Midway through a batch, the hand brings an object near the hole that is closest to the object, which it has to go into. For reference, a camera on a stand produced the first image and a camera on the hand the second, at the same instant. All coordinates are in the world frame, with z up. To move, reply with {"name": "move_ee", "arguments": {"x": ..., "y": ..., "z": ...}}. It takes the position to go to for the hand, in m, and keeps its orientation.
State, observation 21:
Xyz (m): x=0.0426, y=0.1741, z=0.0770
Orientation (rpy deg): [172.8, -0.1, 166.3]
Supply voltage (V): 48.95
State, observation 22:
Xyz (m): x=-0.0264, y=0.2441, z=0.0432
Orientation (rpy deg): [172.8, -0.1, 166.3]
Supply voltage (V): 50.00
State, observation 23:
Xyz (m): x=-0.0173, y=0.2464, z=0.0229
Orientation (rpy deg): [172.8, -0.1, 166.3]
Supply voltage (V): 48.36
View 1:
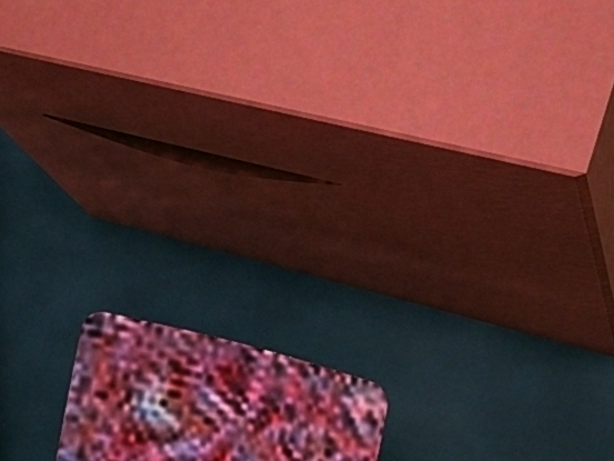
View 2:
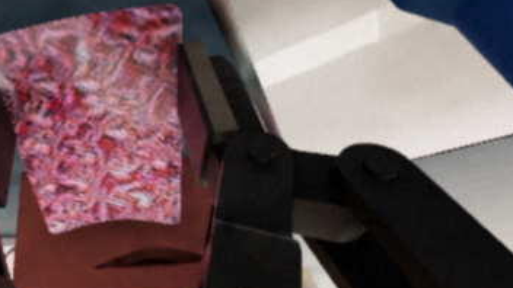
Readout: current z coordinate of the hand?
0.0229 m
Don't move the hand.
{"name": "move_ee", "arguments": {"x": -0.0173, "y": 0.2464, "z": 0.0229}}
